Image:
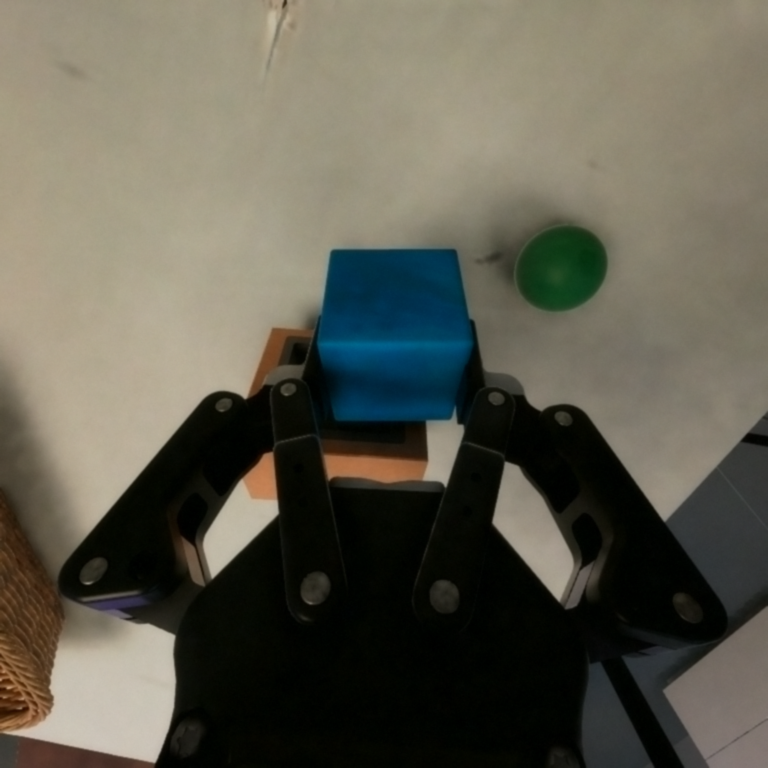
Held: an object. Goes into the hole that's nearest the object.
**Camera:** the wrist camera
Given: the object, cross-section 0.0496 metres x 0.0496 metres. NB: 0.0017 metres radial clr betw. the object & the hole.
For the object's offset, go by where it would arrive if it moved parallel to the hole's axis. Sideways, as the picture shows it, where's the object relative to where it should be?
Too far right
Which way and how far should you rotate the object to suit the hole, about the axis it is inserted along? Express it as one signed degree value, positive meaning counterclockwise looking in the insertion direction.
-2°
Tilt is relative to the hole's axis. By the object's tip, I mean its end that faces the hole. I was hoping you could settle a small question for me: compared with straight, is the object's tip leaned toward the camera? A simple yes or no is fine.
No
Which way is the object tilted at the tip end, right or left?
Right
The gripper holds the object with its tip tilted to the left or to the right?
The tip is tilted to the right.
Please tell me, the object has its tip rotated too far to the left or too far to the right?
Too far to the right.
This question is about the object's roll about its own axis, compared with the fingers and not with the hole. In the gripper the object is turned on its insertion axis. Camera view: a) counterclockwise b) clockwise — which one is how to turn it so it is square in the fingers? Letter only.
b
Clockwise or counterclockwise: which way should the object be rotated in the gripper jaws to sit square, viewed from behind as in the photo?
Clockwise
